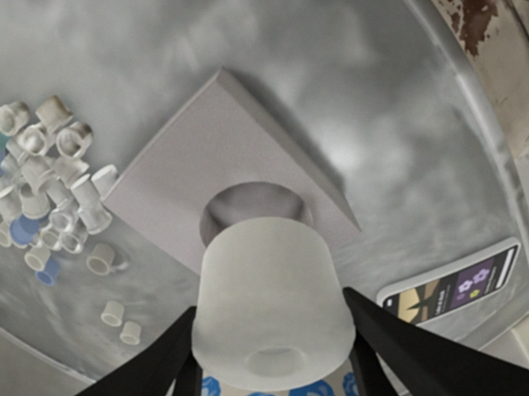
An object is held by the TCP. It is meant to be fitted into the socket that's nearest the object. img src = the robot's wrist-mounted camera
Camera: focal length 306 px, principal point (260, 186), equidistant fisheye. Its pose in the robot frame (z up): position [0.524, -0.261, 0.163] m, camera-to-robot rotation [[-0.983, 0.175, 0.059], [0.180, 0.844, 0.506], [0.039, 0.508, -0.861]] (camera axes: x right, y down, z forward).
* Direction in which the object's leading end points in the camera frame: [-0.04, -0.45, 0.89]
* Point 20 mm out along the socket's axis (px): (257, 257)
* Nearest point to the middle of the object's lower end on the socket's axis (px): (258, 271)

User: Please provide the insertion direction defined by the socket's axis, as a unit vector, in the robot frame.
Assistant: [0.00, 0.00, -1.00]
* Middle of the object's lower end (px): (267, 270)

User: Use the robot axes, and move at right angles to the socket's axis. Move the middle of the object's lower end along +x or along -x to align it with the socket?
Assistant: +x
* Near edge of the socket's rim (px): (252, 181)

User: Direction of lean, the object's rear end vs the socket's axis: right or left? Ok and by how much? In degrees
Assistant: 0°
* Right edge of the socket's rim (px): (313, 227)

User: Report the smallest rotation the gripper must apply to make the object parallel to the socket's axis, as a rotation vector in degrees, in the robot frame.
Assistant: [-4, 1, 0]
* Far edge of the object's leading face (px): (269, 311)

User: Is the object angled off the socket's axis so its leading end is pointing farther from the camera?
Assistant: Yes

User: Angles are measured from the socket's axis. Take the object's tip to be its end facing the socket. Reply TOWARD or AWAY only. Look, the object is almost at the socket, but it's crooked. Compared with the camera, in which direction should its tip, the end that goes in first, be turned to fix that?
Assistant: TOWARD
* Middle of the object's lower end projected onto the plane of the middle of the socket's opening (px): (264, 230)
